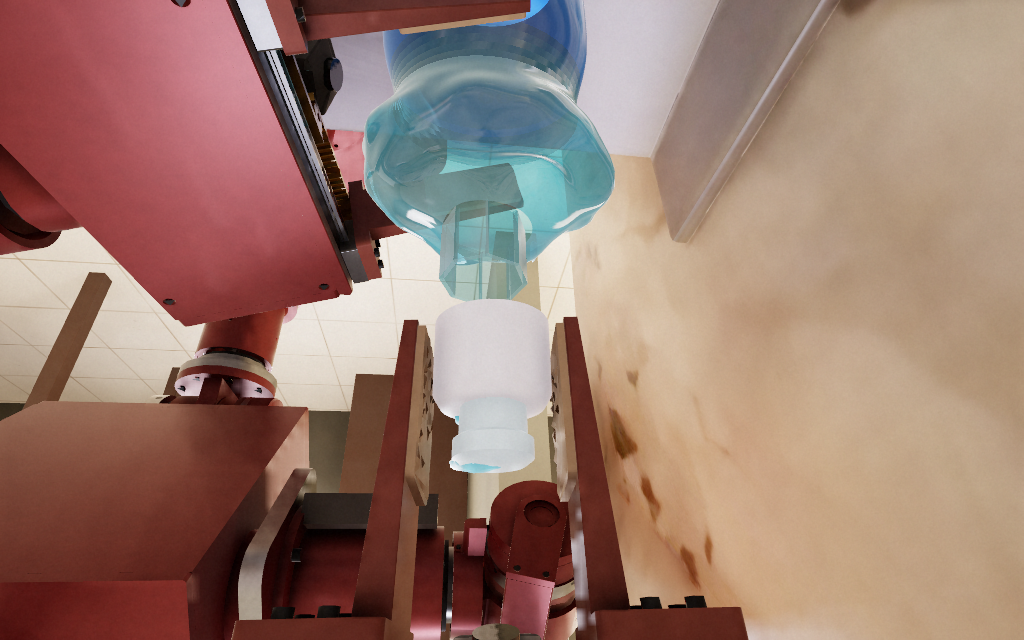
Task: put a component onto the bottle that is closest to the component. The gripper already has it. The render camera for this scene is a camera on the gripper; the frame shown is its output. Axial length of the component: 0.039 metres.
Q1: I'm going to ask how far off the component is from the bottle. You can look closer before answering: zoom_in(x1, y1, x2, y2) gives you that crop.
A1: zoom_in(330, 200, 660, 530)
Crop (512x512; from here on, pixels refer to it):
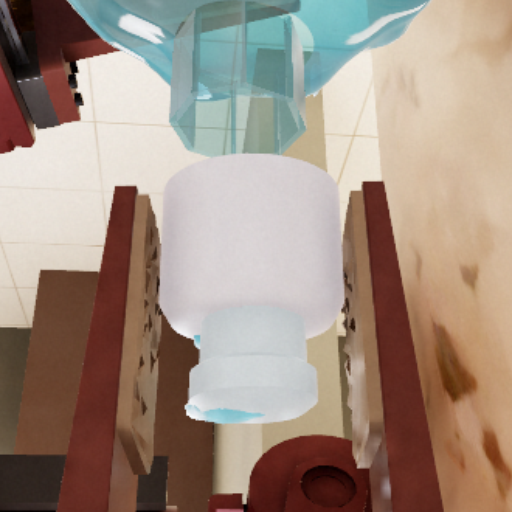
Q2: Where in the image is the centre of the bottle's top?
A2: (238, 126)
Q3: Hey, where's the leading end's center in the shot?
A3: (251, 197)
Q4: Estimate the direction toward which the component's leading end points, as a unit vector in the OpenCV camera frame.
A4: [-0.02, -0.88, 0.47]
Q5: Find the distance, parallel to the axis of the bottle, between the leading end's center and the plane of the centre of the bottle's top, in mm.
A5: 15.7 mm
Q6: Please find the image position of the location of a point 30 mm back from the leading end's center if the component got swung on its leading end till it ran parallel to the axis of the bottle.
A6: (252, 359)
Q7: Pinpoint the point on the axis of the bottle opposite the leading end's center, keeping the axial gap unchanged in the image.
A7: (238, 197)
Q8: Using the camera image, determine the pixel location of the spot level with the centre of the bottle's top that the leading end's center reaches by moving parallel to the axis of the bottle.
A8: (251, 125)
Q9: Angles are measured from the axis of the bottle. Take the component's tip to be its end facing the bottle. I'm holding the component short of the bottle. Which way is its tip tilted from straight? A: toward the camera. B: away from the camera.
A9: A
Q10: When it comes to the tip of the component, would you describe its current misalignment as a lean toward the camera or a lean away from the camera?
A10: Toward
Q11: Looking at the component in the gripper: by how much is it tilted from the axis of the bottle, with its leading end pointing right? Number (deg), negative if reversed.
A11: 0
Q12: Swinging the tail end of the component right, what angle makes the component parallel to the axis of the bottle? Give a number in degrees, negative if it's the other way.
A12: 0
